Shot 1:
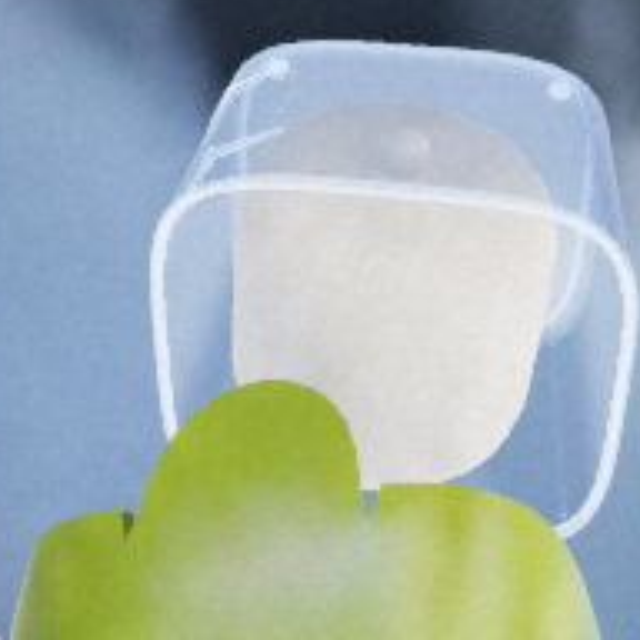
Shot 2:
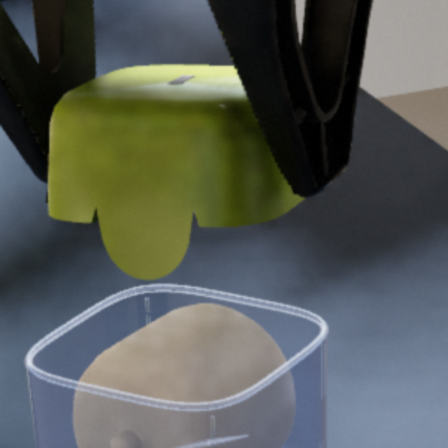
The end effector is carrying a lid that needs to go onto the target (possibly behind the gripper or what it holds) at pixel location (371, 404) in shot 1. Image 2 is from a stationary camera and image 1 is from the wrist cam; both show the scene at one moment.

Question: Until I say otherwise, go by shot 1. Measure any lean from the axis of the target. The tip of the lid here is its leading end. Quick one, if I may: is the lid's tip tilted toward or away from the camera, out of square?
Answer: Toward

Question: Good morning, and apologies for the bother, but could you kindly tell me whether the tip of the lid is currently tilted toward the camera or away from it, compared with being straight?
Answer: Toward

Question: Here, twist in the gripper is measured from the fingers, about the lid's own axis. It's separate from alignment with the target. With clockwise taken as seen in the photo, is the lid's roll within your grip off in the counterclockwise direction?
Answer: Yes

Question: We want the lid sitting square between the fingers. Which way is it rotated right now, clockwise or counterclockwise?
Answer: Right now it's rotated counterclockwise, by 15°.

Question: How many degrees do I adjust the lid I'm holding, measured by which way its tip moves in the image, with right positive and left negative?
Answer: 5°

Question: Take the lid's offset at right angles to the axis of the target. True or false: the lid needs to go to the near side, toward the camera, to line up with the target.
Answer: True
